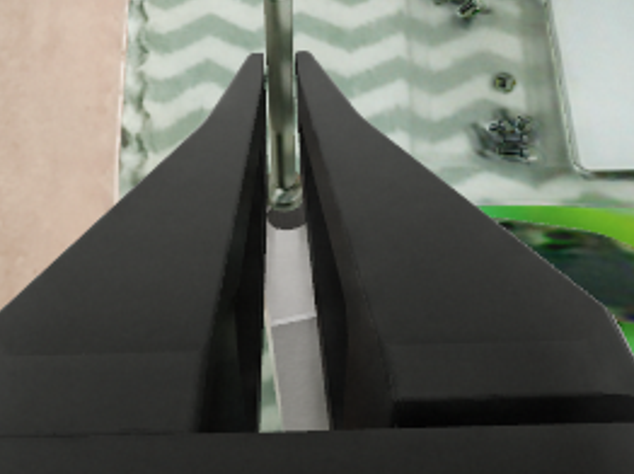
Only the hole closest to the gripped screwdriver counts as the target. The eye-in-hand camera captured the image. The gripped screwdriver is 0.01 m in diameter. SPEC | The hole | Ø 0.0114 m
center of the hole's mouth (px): (289, 215)
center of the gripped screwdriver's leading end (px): (284, 195)
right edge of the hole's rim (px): (311, 212)
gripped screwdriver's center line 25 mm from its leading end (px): (281, 121)
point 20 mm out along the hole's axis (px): (280, 143)
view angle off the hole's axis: 54°
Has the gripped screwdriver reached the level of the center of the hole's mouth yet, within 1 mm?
no
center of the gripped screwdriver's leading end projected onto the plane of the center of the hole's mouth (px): (287, 225)
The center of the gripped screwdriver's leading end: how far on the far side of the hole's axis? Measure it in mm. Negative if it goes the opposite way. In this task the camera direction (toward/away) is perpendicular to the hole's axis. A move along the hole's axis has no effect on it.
-4
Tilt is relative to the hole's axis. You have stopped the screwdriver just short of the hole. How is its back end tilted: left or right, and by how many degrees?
Right, 4°
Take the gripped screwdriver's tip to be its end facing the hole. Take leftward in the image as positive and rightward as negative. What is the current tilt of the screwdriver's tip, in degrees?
4°
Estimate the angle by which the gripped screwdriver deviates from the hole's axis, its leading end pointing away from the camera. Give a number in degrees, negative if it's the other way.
18
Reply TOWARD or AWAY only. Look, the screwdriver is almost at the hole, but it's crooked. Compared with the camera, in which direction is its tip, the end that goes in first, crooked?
AWAY
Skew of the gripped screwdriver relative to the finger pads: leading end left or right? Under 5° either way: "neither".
neither
